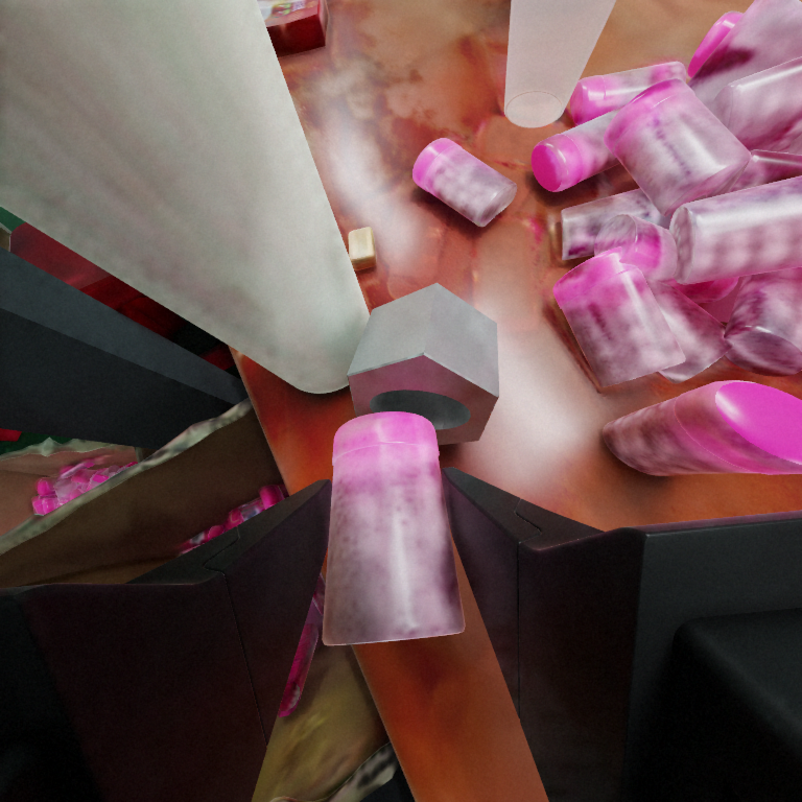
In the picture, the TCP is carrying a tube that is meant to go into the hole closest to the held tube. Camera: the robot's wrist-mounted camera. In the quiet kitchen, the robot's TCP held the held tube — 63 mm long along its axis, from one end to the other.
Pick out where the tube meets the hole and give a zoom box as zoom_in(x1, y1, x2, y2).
zoom_in(190, 310, 620, 740)
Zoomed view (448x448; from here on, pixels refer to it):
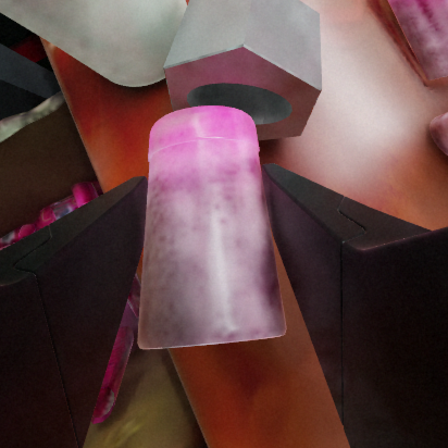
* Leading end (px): x=202, y=119
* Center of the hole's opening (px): x=237, y=105
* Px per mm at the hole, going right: 2.6
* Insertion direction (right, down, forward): [0.18, -0.79, 0.59]
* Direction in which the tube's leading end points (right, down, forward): [-0.08, -0.79, 0.61]
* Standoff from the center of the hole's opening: 9.1 mm
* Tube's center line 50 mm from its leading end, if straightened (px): x=162, y=276
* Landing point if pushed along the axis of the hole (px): x=207, y=99

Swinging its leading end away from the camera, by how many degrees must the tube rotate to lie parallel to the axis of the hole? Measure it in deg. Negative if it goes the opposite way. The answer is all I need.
-3

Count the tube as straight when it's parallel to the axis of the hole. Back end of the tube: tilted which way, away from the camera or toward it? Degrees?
Toward the camera, 3°

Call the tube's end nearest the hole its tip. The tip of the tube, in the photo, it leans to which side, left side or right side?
left

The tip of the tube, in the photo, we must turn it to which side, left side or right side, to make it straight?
right
